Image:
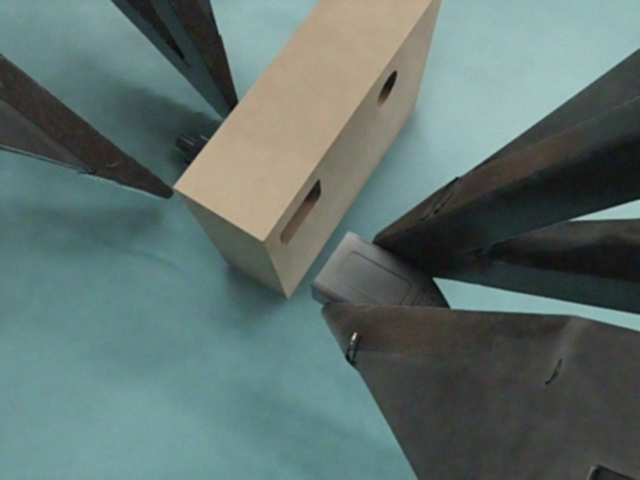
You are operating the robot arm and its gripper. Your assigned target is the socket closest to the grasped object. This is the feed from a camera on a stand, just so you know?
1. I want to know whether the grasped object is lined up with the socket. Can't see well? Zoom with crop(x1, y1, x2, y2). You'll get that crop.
crop(150, 100, 460, 410)
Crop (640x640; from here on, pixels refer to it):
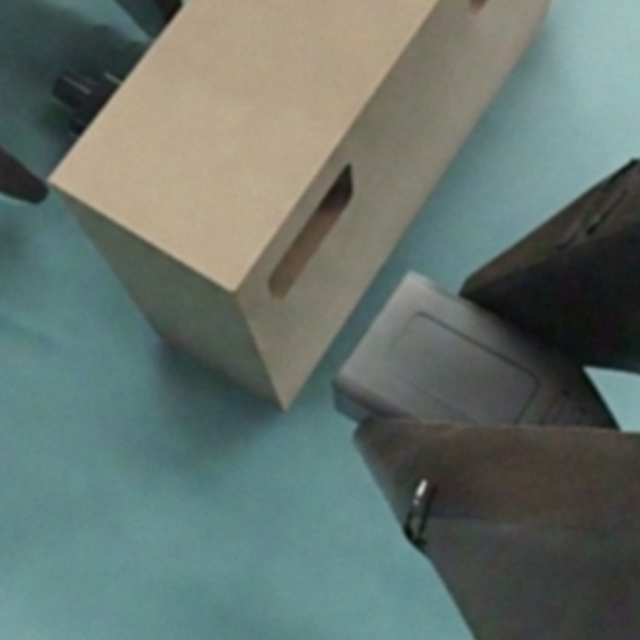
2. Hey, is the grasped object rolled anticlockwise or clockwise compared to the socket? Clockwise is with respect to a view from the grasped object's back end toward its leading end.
Clockwise
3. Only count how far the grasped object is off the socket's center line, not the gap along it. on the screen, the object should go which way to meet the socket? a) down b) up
b
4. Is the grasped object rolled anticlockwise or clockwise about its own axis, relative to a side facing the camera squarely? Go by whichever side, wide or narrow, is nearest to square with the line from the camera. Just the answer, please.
Clockwise
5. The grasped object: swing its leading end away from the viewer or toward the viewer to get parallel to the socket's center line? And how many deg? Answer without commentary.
Toward, 4°
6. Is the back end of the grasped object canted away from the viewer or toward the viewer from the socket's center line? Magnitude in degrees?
Toward, 4°
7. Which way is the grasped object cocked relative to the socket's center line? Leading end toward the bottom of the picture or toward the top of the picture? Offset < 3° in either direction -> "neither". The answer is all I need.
neither
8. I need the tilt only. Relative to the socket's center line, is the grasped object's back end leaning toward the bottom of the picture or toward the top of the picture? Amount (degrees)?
Up, 1°
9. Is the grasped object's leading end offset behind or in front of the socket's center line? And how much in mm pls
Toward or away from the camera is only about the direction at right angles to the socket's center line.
In front, 9.4 mm
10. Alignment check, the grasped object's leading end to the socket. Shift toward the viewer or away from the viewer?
Away
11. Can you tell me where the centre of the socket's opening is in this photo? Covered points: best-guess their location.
(312, 235)
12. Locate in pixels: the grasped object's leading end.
(368, 337)
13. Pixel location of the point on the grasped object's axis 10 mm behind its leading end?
(441, 379)
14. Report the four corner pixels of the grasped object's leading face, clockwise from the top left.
(407, 262), (406, 300), (330, 411), (325, 380)
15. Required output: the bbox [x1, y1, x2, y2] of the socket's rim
[265, 158, 353, 310]
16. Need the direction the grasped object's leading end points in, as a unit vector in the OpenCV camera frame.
[-0.84, -0.47, 0.27]
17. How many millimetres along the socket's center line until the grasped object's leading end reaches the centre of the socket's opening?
14.7 mm
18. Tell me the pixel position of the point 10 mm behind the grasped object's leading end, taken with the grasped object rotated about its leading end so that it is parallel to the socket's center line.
(441, 381)
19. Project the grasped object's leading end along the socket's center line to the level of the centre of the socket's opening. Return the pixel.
(265, 276)
